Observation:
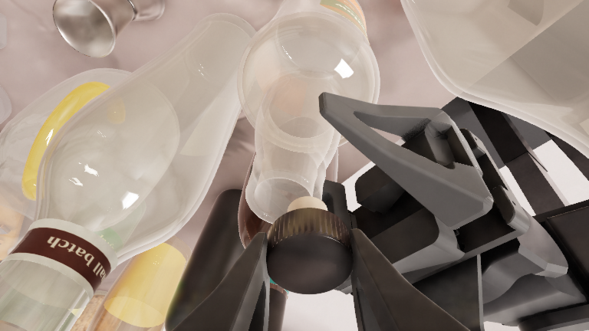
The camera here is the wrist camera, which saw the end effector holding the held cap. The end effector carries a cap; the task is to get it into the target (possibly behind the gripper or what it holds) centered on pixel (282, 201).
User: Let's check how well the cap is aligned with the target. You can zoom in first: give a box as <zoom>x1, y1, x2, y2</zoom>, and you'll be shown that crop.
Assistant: <zoom>200, 100, 410, 310</zoom>
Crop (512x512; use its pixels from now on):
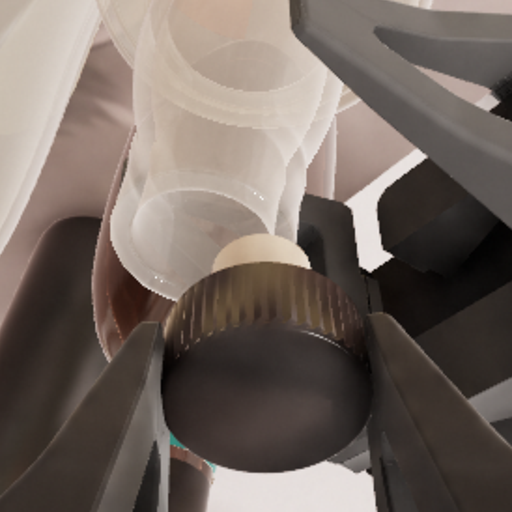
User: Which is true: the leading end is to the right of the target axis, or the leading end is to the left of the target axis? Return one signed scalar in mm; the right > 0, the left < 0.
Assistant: 10.1
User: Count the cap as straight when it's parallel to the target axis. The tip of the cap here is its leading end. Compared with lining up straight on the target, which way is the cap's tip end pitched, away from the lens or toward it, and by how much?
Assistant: Away from the lens, 8°
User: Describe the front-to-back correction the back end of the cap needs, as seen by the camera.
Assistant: Leaning away from the camera
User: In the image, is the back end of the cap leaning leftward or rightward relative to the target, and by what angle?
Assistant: Rightward, 6°
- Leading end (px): (261, 269)
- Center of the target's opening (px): (200, 246)
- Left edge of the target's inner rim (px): (129, 233)
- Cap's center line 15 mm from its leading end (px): (264, 337)
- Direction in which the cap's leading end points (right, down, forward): [0.01, -0.52, 0.85]
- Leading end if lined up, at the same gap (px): (198, 258)
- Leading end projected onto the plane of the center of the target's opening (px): (262, 257)
